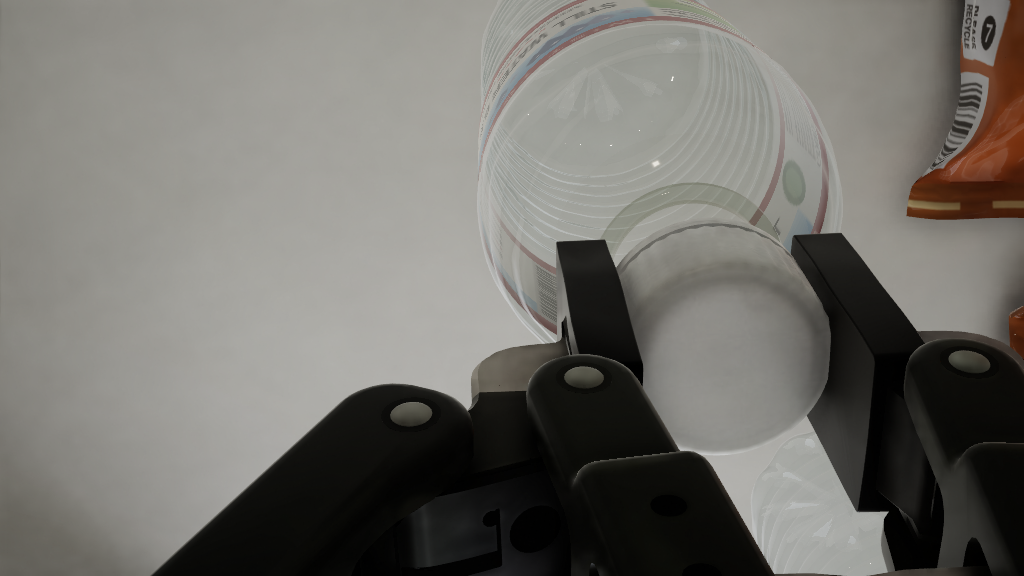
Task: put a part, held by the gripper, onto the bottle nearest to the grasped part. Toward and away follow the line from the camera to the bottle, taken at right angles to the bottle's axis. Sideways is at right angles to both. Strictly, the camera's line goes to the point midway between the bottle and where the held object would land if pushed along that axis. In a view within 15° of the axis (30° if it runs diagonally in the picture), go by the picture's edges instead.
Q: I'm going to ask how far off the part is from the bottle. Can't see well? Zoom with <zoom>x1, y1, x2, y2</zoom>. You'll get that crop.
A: <zoom>520, 110, 920, 510</zoom>
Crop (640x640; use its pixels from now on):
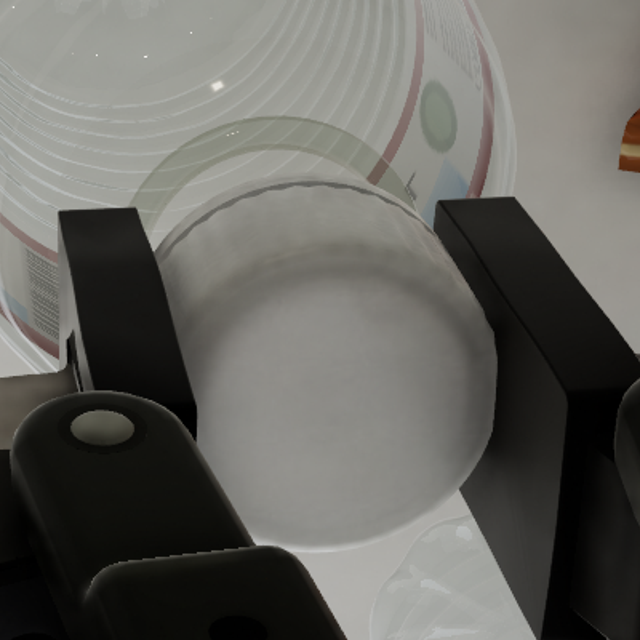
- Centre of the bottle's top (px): [270, 270]
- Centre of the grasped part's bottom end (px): [294, 328]
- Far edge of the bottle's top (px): [326, 399]
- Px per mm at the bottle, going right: 10.7
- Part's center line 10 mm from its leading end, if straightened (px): [315, 376]
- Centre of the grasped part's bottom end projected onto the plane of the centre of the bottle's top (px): [262, 254]
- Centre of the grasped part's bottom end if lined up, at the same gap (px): [303, 346]
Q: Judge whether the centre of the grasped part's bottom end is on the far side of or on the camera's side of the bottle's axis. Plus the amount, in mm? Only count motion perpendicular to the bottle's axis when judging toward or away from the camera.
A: Camera's side, 2 mm
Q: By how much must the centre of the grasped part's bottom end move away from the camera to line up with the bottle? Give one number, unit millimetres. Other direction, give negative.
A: 2
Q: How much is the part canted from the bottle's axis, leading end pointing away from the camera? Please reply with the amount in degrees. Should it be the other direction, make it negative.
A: -1
